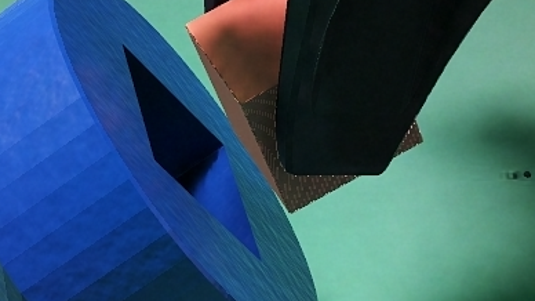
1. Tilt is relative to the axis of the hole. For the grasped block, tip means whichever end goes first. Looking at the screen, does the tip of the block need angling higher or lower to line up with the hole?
Lower
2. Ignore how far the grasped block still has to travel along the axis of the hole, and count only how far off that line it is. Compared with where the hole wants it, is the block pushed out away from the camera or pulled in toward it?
Pushed out
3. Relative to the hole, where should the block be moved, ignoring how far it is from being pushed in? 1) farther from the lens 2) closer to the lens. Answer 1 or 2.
2
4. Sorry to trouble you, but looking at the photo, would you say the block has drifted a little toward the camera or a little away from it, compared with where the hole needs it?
away
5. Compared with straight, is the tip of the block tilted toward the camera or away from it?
The tip is tilted 18° toward the camera.
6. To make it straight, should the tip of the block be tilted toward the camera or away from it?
The tip should be tilted 18° away from the camera.
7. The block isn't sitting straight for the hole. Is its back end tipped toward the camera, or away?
Away
